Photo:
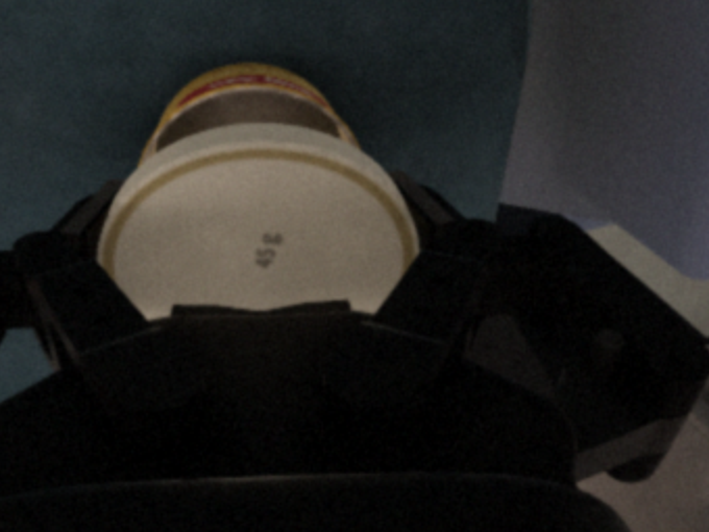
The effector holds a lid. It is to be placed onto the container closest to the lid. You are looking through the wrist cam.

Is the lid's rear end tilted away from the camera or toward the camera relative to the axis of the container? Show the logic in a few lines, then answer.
If it were straight, the lid would be seen about 32° from end-on
It's seen about 41° from end-on
Its rear end leans 41 - 32 = 9° away from the camera, so its leading end points toward the camera
Answer: Away

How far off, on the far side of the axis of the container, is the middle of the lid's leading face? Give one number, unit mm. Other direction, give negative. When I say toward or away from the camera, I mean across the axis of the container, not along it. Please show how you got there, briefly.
Leading end at (258, 260), container at (252, 199)
Gap along the axis ≈ 34.2 mm
Pushed straight on, it lands at (252, 200)
Its miss has a component of 0.9 px away from the camera
Scale that way ≈ 2.94 px/mm
Offset = 0.9 / 2.94 = 0.3 mm
Answer: +0.3

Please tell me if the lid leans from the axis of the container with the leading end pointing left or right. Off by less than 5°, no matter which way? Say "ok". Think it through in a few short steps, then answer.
Leading end at (258, 260)
10 mm back along its center line: (259, 288)
If it were straight, that would be at (260, 283)
The difference has a component of 1.5 px left
At about 4.42 px/mm, that's 1.5 / 4.42 = 0.3 mm
Its rear end leans asin(0.3 / 10) = 2° that way, so its leading end points right
Answer: ok

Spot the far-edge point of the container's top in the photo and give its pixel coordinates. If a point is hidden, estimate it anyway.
(261, 295)

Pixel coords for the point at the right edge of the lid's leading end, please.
(409, 244)
